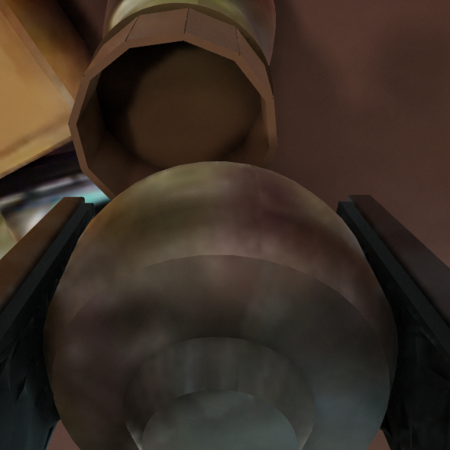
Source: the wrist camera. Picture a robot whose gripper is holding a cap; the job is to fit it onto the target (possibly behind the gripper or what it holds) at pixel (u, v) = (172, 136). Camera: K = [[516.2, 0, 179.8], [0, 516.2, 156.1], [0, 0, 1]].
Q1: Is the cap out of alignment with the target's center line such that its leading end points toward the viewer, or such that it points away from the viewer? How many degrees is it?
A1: 6° away
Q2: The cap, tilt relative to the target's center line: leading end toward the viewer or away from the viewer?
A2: Away
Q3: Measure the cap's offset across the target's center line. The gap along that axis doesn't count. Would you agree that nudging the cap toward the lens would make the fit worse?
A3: No
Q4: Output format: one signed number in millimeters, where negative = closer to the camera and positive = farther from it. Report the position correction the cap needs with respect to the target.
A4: -13
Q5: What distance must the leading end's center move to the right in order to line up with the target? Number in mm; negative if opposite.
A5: -8
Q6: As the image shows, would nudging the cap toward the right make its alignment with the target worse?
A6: Yes
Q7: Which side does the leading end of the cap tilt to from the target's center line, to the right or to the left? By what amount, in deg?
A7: 0°
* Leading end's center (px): (215, 287)
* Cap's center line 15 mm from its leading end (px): (217, 364)
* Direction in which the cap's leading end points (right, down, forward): [0.05, -0.38, 0.92]
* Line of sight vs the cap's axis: 37°
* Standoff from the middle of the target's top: 23 mm
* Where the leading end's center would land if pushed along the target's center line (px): (214, 201)
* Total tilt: 6°
